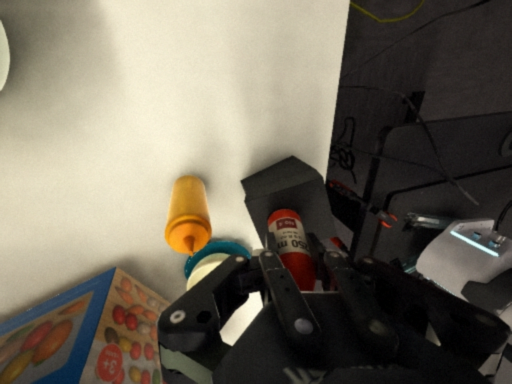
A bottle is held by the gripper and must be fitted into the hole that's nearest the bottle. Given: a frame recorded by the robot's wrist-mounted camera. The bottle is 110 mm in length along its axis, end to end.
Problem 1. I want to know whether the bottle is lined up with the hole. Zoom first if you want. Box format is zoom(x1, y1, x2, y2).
zoom(200, 180, 320, 300)
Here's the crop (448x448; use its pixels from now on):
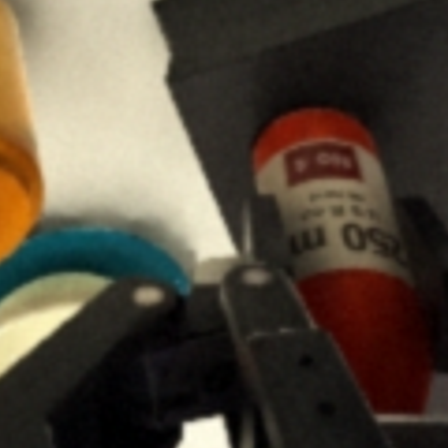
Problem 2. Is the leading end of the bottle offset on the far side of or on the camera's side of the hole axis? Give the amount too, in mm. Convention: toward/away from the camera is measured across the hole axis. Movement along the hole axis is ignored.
5.6 mm to the camera's side
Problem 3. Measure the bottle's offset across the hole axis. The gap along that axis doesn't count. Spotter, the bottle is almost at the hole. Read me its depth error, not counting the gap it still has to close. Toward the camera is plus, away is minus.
+5.6 mm
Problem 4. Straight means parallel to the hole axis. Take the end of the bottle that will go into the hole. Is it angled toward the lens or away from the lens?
Toward the lens
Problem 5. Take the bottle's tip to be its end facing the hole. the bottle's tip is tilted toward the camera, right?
yes
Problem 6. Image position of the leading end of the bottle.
(311, 149)
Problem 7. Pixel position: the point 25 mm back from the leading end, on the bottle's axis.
(325, 219)
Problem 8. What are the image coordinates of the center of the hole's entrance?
(312, 159)
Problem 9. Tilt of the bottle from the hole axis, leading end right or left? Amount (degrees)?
0°
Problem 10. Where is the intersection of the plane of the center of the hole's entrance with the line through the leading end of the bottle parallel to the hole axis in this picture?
(309, 142)
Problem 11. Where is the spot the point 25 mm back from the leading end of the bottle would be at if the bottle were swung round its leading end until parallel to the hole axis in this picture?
(321, 203)
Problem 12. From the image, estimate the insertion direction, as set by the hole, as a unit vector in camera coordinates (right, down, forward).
[0.03, -0.38, 0.93]
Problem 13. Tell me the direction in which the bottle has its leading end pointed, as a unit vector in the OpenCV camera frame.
[-0.02, -0.55, 0.84]
